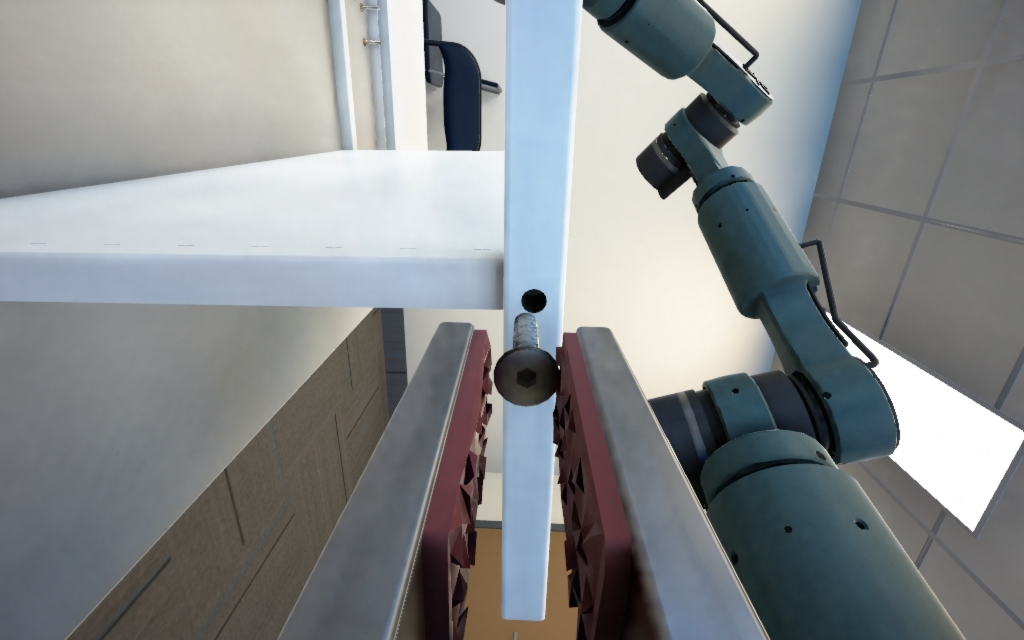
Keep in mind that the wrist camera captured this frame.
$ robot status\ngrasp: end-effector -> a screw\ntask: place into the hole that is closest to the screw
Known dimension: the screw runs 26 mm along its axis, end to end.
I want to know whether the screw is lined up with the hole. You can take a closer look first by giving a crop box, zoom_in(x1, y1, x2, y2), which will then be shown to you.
zoom_in(410, 210, 600, 400)
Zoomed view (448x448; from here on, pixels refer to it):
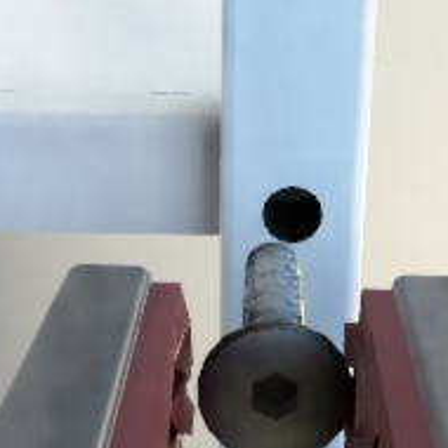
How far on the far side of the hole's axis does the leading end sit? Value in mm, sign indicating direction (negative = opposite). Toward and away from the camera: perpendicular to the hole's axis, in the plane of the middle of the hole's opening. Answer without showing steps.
-2.9
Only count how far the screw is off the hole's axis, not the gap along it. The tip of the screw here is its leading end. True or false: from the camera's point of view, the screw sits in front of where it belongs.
True
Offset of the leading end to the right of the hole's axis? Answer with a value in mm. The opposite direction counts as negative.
-1.9
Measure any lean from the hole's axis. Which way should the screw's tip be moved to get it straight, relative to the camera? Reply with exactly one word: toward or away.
toward
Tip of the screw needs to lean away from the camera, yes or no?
No
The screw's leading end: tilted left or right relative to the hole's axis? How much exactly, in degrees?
1 degree left
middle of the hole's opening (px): (292, 215)
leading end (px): (272, 265)
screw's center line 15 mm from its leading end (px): (273, 331)
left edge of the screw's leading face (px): (245, 265)
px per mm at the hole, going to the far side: 8.8
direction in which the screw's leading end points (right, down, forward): [0.02, -0.33, 0.94]
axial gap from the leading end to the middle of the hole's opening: 20.0 mm
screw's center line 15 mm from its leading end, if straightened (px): (271, 344)
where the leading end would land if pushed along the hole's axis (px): (273, 189)
